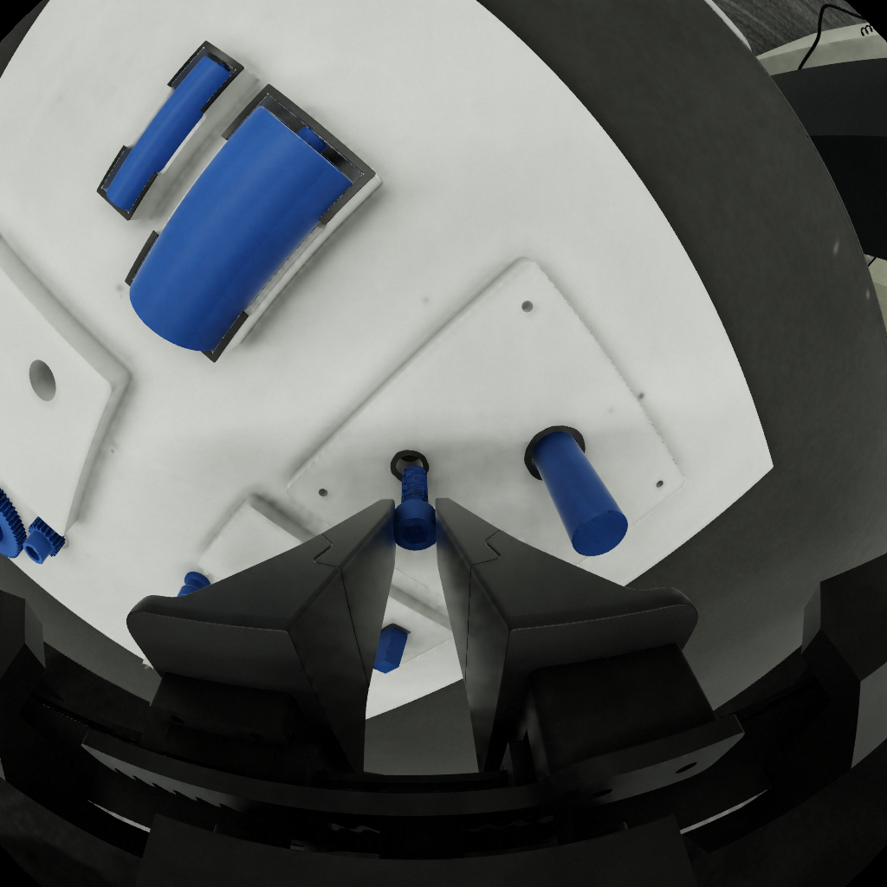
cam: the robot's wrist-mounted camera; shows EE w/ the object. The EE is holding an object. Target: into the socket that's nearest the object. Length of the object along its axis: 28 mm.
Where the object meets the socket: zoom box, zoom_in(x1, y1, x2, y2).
zoom_in(360, 440, 470, 550)
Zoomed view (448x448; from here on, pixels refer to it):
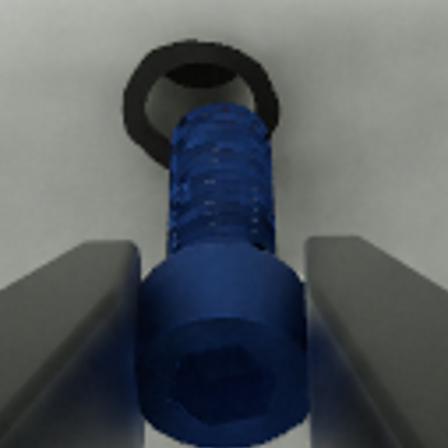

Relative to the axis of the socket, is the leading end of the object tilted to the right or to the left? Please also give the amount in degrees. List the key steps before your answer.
Leading end at (220,143)
20 mm back along its center line: (222,307)
If it were straight, that would be at (223,302)
The difference has a component of 1.3 px to the left
At about 14.15 px/mm, that's 1.3 / 14.15 = 0.1 mm
Its rear end leans asin(0.1 / 20) = 0° that way
Final answer: 0°

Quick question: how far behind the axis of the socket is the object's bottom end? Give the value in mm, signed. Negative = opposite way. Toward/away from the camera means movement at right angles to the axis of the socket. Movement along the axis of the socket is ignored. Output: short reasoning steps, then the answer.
Leading end at (220,143), socket at (200,109)
Gap along the axis ≈ 2.0 mm
Pushed straight in, it lands at (220,130)
Its miss has a component of 21.1 px away from the viewer
Scale that way ≈ 10.3 px/mm
Offset = 21.1 / 10.3 = 2.0 mm
Final answer: 2.0

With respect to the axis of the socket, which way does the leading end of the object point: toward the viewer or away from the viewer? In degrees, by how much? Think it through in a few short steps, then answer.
If it were straight, the object would be seen about 34° from end-on
It's seen about 36° from end-on
Its rear end leans 36 - 34 = 2° away from the viewer, so its leading end points toward the viewer
Final answer: Toward, 2°

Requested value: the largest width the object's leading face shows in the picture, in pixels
101 px

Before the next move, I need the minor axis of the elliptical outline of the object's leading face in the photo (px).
82 px

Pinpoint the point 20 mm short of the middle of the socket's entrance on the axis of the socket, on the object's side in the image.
(200,263)

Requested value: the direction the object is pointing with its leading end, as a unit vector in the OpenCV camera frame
[-0.06, -0.52, 0.85]

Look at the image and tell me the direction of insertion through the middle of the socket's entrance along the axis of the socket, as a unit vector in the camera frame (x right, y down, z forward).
[-0.07, -0.50, 0.86]

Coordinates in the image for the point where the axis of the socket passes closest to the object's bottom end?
(200,122)
